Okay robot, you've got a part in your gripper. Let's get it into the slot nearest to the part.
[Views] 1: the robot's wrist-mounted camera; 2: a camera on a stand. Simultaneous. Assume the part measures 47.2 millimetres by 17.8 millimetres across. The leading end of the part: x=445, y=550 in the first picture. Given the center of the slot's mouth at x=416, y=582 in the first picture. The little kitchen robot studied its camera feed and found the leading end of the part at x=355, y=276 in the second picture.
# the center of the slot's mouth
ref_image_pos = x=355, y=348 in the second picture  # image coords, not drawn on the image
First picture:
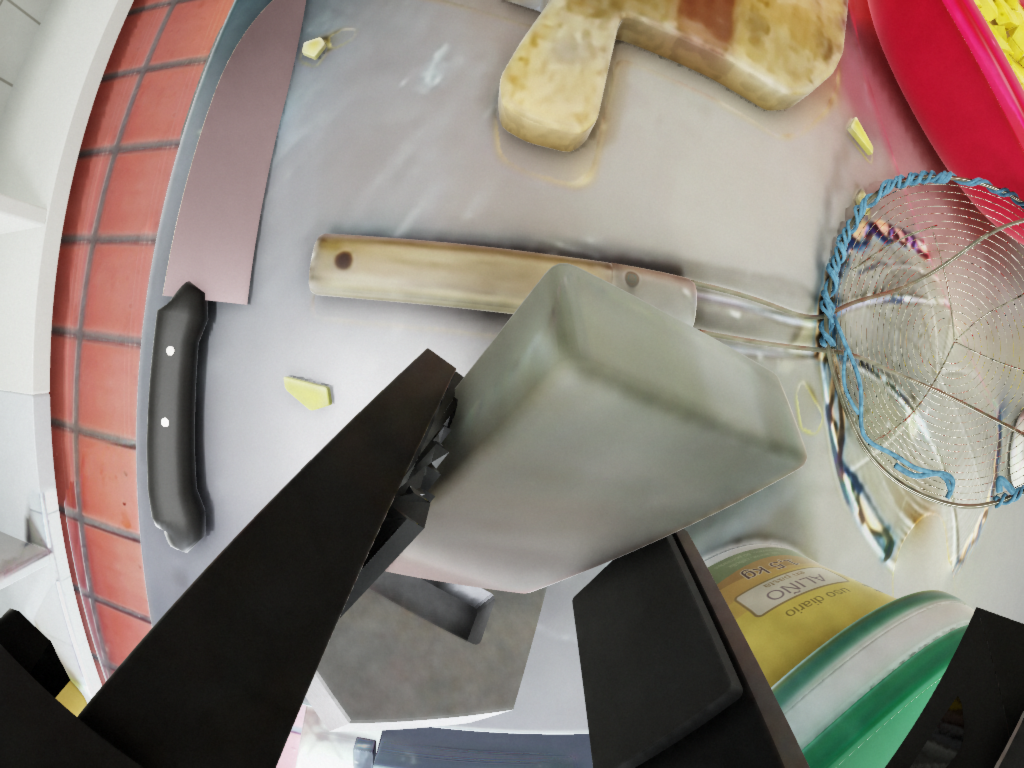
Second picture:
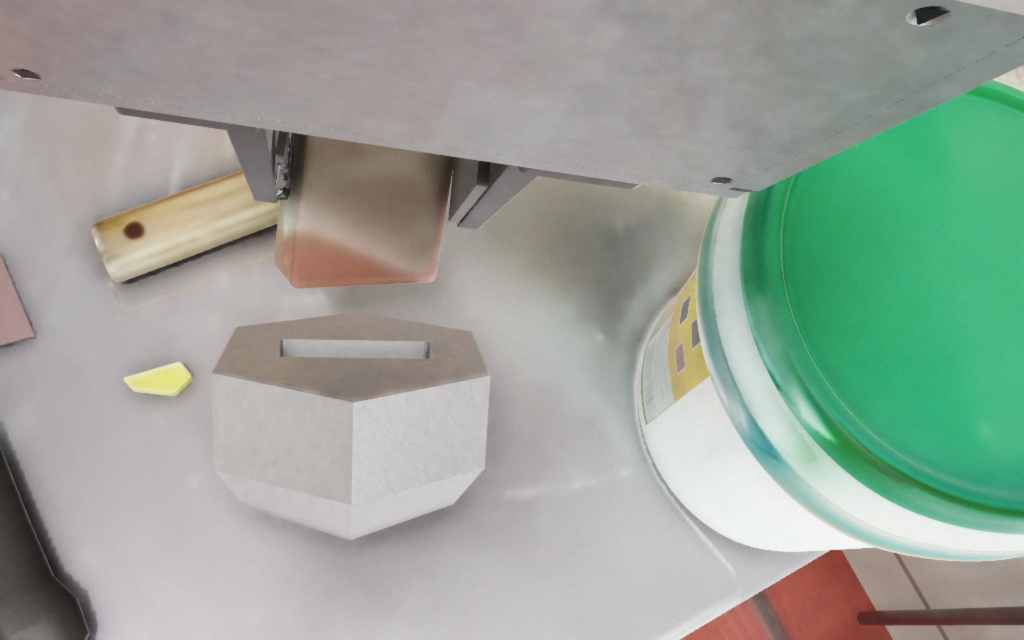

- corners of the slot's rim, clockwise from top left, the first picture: x=359, y=517, x=496, y=596, x=478, y=646, x=329, y=564
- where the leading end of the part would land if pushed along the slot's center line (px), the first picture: x=414, y=583
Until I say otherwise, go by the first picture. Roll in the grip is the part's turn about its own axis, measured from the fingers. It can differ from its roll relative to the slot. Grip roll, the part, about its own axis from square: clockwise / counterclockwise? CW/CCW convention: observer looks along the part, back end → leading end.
counterclockwise
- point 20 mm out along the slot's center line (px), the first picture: x=442, y=555
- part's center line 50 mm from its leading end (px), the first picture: x=562, y=472
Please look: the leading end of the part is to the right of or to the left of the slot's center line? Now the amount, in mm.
left, 0.6 mm
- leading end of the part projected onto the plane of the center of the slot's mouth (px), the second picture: x=354, y=349
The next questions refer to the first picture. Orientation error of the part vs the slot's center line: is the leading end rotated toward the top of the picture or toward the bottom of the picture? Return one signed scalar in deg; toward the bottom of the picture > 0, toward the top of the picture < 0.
-10.0
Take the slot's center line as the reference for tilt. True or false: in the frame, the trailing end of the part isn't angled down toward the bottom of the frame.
False
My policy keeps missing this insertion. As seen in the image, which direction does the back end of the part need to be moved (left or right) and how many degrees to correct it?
Left, 2.5 degrees
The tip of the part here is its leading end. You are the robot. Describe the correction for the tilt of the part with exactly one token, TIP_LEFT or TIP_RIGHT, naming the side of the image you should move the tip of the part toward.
TIP_RIGHT
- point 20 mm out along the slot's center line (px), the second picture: x=356, y=287
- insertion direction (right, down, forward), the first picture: [-0.48, 0.67, 0.57]
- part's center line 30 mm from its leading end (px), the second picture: x=366, y=182
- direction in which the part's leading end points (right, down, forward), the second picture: [-0.18, 0.91, 0.38]
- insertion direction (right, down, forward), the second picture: [-0.07, 0.96, 0.26]
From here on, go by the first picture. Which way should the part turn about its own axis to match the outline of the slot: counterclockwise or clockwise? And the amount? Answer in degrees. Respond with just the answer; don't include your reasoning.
clockwise, 22.2 degrees
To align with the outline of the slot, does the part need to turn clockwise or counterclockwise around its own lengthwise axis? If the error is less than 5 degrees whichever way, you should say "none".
clockwise
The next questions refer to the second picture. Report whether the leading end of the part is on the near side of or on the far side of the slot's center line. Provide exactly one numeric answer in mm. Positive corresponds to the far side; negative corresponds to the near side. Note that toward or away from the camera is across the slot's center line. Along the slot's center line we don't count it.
-0.5
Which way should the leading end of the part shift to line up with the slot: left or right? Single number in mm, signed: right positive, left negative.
+0.5
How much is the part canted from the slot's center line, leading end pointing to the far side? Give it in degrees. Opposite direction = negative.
+8.9
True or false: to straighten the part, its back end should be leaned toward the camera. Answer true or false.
false
